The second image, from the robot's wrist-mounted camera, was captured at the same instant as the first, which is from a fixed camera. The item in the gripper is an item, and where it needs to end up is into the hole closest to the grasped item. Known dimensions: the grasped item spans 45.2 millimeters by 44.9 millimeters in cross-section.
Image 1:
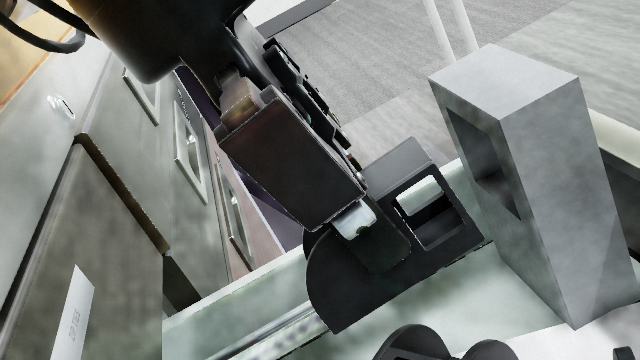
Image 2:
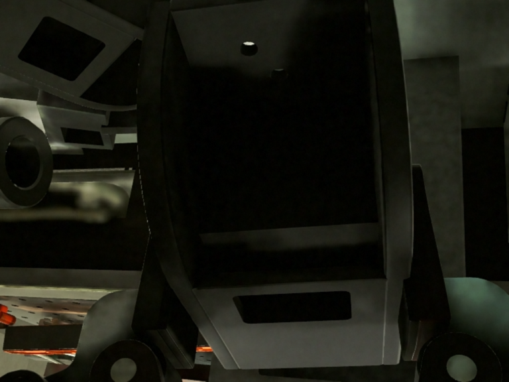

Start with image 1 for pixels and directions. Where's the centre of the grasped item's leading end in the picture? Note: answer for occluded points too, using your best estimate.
x=448, y=184
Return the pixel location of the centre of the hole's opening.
x=481, y=161
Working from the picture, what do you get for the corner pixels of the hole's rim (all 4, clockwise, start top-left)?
x=444, y=106, x=489, y=135, x=521, y=221, x=475, y=182
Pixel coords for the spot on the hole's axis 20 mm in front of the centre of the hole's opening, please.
x=445, y=181
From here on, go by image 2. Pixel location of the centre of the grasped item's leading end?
x=307, y=286
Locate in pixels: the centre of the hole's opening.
x=341, y=299
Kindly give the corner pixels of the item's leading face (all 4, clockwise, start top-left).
x=231, y=220, x=382, y=210, x=400, y=365, x=224, y=370
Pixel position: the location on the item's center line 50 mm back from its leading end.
x=287, y=186
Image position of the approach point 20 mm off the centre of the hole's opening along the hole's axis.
x=330, y=281
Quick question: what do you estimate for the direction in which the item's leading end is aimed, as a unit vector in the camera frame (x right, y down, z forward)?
[0.16, 0.54, 0.82]
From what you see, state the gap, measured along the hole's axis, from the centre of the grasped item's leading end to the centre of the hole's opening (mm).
20.7 mm
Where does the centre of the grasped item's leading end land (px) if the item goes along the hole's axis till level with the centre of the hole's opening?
x=321, y=304
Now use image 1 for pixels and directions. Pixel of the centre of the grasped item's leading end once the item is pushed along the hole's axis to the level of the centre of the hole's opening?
x=486, y=163
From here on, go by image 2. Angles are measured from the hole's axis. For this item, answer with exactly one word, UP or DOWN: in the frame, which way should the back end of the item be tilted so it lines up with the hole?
DOWN
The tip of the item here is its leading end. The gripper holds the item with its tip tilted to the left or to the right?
The tip is tilted to the left.
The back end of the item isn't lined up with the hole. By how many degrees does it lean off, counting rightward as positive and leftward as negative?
+7°
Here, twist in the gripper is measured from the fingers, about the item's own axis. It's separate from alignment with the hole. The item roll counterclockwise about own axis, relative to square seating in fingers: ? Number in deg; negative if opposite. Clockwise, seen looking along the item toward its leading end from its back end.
+1
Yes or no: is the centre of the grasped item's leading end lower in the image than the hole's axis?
yes
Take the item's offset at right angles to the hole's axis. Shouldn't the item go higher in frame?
Yes
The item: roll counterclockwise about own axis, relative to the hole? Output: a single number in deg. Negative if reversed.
+7
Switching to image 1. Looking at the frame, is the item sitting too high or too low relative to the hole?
Too low
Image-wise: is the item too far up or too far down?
Too far down
